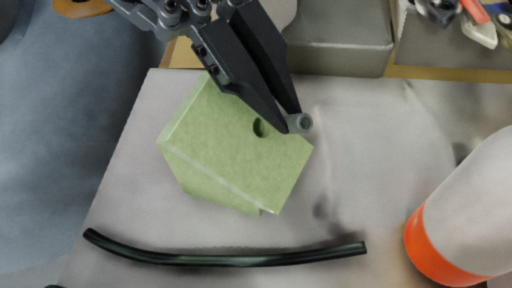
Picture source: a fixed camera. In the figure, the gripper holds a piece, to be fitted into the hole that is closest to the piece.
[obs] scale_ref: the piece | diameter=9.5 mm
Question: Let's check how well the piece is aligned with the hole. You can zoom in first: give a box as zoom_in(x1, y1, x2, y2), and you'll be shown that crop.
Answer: zoom_in(230, 50, 330, 150)
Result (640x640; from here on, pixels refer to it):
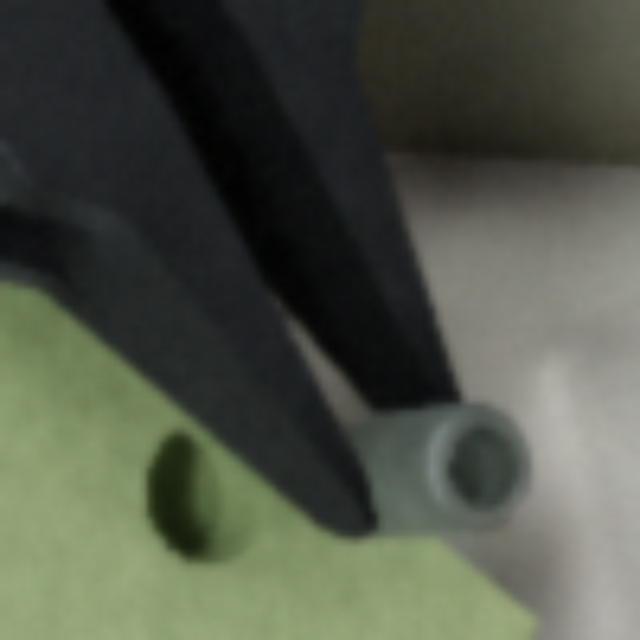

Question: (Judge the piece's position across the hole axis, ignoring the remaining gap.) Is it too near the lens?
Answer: No

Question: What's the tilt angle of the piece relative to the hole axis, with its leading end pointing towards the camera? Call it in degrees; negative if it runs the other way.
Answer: 1
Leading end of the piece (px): [369, 477]
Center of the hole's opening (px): [209, 492]
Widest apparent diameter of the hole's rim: 144 px
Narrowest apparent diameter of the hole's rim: 125 px
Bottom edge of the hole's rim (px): [216, 564]
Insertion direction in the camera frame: [-0.46, 0.00, 0.89]
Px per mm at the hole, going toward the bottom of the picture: 11.9
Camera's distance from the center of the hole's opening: 17.7 cm
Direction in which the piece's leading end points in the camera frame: [-0.47, -0.01, 0.88]
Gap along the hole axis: 18.7 mm
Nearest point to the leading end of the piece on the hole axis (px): [327, 481]
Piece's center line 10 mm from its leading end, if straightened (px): [444, 470]
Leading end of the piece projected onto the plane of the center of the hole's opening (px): [248, 488]
